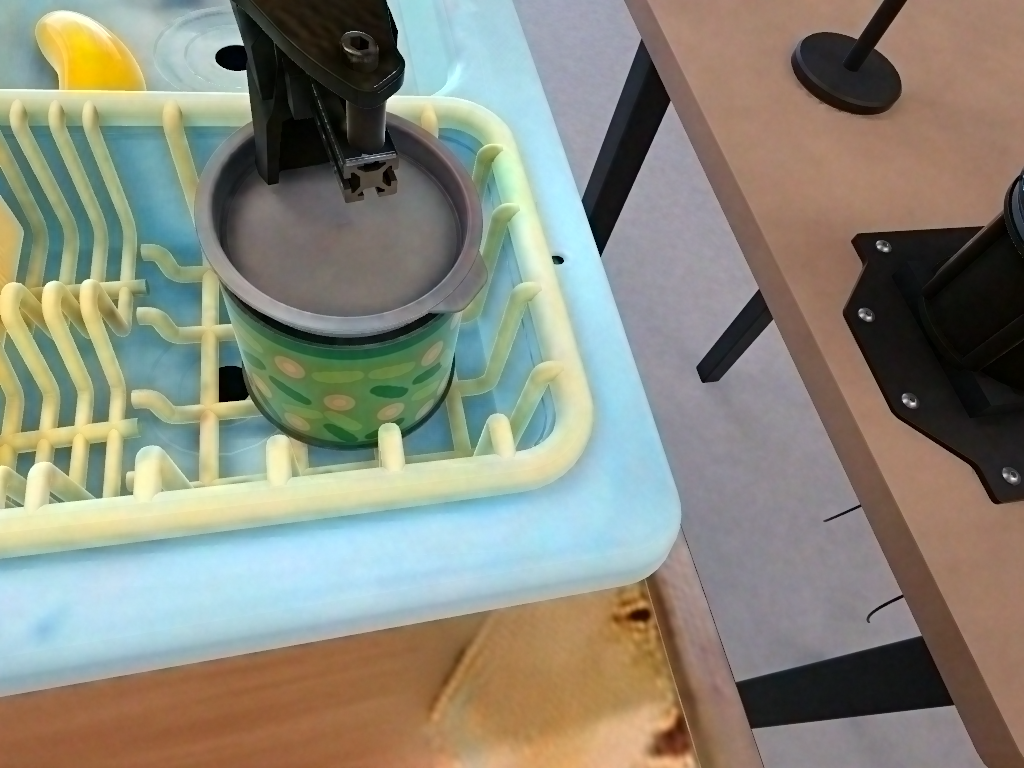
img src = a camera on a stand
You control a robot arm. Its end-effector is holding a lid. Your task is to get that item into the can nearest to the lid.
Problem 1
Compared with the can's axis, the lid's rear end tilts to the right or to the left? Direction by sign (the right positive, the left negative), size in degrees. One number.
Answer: 0.3
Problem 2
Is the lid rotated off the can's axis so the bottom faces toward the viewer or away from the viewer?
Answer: Away
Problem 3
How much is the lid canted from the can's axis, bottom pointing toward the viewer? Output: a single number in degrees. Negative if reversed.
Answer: -5.2
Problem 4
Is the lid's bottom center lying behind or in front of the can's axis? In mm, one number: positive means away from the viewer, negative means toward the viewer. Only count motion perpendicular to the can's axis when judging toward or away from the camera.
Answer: 0
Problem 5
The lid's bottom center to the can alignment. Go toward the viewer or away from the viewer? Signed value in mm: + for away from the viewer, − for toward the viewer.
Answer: 0
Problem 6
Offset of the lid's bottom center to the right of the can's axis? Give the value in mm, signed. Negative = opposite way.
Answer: 0
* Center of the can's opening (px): (347, 244)
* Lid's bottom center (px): (345, 233)
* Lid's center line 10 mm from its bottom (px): (344, 207)
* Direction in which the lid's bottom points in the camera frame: [-0.20, 0.41, 0.89]
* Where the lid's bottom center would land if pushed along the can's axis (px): (346, 245)
